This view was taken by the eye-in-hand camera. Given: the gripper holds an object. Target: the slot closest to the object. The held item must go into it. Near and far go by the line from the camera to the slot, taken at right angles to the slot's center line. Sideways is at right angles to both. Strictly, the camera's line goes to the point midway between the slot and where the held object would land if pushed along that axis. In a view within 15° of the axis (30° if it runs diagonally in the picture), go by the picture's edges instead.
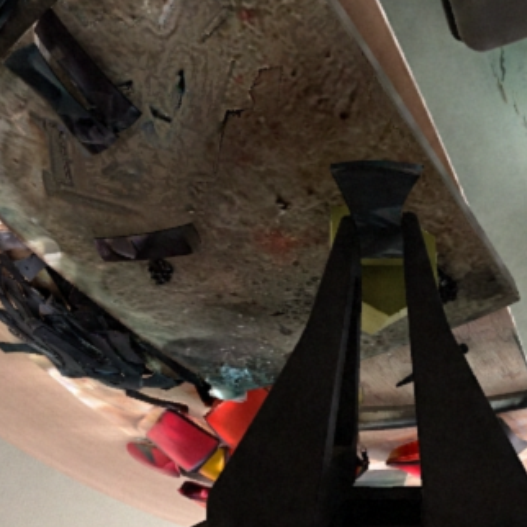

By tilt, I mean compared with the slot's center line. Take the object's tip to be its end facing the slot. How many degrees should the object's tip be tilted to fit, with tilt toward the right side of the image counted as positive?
-11°

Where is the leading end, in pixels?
[391, 256]

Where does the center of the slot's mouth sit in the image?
[388, 261]

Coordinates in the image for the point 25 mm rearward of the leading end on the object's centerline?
[386, 228]

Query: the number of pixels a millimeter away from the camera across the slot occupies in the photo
3.0

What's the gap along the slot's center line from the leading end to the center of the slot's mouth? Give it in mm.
5.7 mm

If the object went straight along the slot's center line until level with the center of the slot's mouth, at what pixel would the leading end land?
[388, 261]

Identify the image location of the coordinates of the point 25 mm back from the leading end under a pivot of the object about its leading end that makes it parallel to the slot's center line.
[407, 230]

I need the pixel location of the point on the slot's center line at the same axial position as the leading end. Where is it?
[391, 256]

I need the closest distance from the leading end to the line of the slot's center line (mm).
0.1
